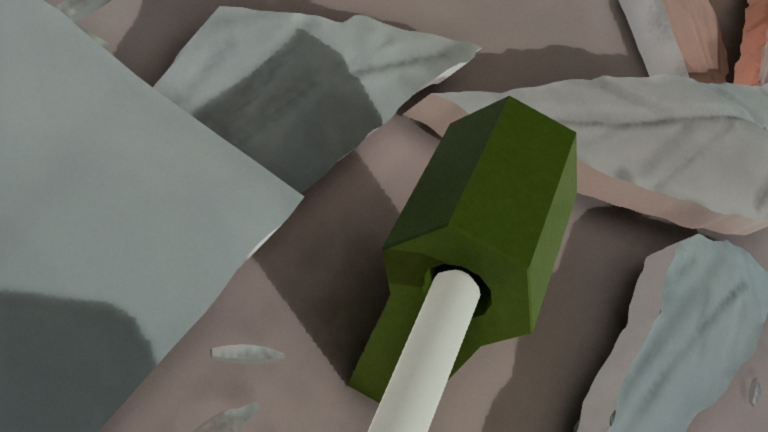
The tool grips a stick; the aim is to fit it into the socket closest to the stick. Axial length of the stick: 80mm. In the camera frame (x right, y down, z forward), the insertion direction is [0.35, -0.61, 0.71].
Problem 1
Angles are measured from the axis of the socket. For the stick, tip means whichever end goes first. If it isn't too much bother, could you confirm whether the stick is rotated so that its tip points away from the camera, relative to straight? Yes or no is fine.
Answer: No
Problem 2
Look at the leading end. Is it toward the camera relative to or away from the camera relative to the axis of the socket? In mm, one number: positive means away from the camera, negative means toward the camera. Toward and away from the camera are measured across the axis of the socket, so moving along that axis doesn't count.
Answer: -4
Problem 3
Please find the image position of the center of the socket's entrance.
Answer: x=456, y=292
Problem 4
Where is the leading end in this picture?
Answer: x=460, y=278
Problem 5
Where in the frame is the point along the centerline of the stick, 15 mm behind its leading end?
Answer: x=425, y=365
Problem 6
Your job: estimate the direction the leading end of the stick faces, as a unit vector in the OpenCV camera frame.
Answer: [0.37, -0.72, 0.59]
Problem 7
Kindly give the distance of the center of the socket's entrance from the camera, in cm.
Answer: 12.7 cm
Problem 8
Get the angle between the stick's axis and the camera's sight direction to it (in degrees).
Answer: 56°
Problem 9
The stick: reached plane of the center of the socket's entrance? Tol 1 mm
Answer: Yes
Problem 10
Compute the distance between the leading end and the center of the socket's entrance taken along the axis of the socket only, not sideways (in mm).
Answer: 1 mm
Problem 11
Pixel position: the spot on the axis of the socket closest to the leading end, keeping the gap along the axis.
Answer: x=455, y=294
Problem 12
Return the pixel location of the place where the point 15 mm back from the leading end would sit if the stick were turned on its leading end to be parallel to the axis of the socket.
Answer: x=427, y=354
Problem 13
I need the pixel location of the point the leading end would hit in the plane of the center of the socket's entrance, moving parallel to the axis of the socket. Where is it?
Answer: x=461, y=276
